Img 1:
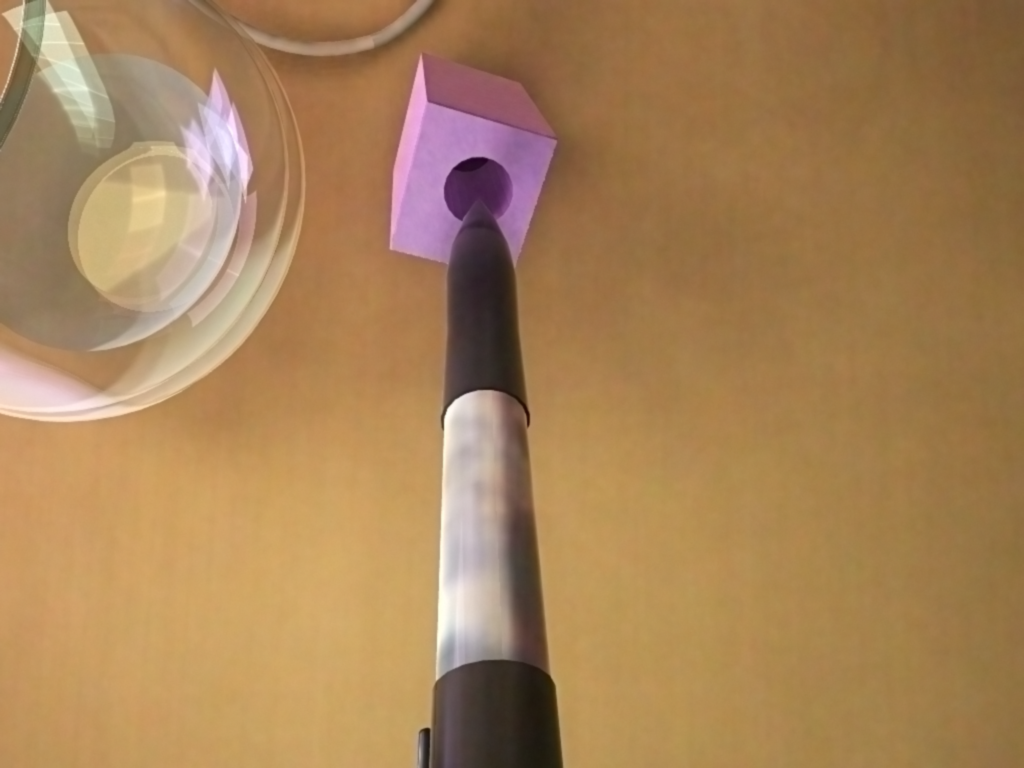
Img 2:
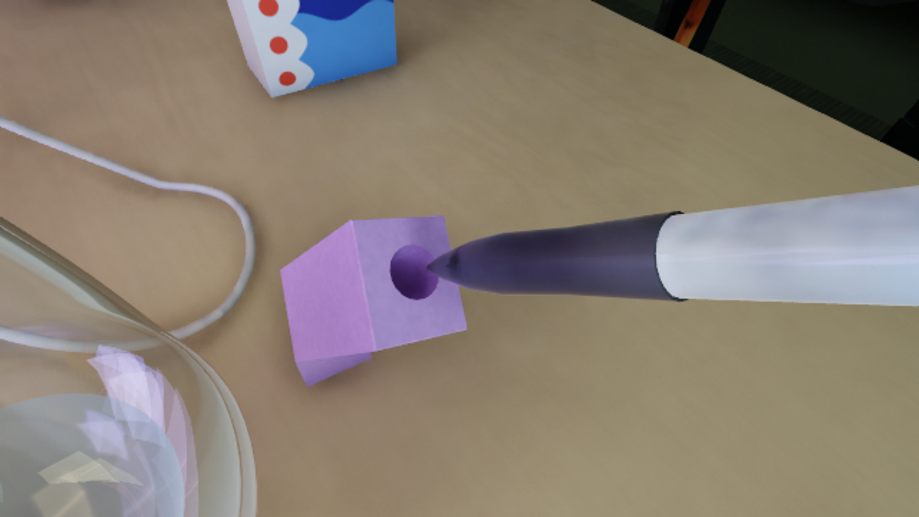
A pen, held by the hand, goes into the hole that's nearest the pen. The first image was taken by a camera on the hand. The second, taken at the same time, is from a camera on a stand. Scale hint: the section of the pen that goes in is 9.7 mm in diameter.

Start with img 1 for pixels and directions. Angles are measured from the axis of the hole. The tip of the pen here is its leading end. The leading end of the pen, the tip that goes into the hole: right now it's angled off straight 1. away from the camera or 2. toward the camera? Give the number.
2

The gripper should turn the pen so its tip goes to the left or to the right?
So the tip goes to the left.
